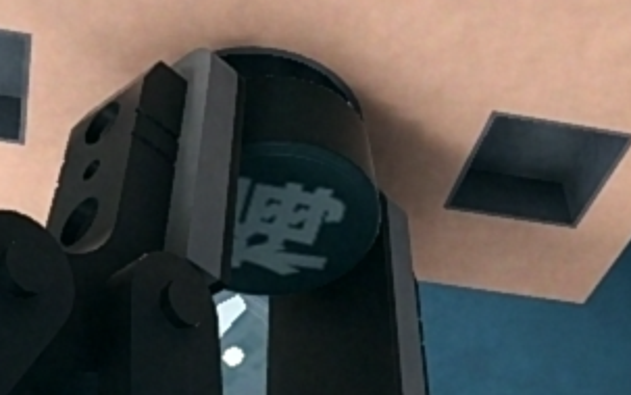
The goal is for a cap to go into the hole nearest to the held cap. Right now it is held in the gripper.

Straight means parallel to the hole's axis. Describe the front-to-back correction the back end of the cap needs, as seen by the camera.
Leaning away from the camera
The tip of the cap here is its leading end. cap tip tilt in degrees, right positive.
-3
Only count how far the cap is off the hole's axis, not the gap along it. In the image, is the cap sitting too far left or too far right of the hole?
Right
